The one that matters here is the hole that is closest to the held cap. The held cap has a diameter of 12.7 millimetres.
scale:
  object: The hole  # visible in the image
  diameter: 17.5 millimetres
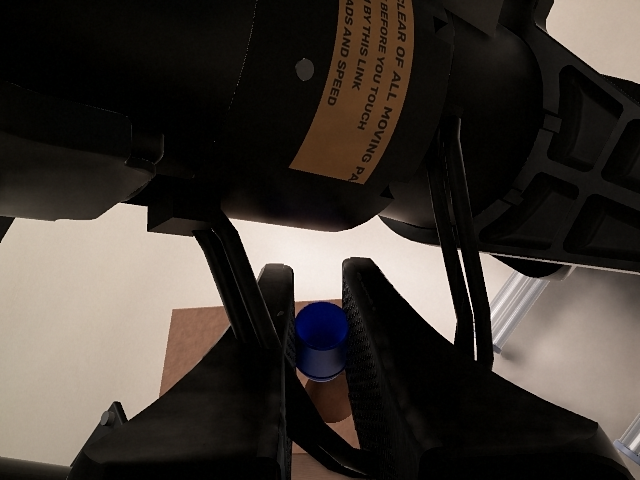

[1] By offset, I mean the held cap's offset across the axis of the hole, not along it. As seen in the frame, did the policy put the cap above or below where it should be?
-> Below
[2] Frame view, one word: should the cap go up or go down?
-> up
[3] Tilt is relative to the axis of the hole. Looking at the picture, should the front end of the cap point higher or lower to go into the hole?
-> higher
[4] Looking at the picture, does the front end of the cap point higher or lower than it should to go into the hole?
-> lower
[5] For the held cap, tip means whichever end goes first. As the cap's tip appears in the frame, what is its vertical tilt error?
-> Tip tilted down
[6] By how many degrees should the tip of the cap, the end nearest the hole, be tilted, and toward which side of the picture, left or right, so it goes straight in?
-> 12° to the right
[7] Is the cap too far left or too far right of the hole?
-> right
